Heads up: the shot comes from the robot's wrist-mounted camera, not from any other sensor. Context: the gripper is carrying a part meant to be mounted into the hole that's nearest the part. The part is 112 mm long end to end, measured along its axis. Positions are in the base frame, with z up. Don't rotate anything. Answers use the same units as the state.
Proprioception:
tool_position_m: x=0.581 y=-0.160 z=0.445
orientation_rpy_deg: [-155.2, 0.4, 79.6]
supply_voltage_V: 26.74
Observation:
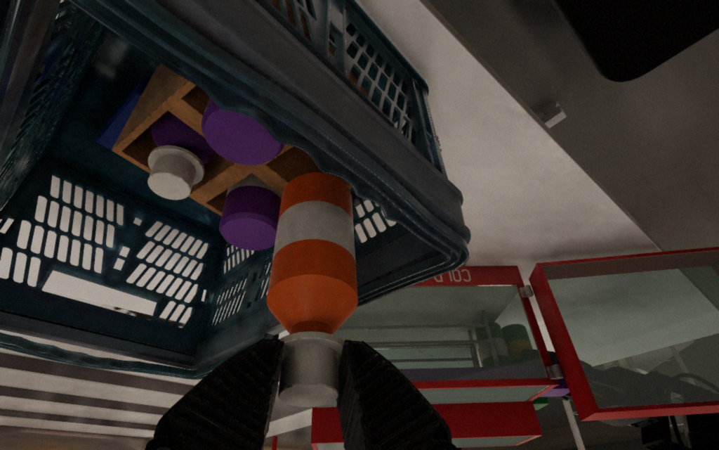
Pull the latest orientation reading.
[-155.2, 0.4, 79.6]
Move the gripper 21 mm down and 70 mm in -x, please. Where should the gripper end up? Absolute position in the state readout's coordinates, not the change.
x=0.511 y=-0.160 z=0.424
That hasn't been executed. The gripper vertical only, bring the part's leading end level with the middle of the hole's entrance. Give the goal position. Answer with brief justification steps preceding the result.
Now at x=0.581 y=-0.160 z=0.445
Move by x=0.000 y=0.000 z=-0.027
x: 0.581 + 0.000 = 0.581
y: -0.160 + 0.000 = -0.160
z: 0.445 - 0.027 = 0.418
Answer: x=0.581 y=-0.160 z=0.418
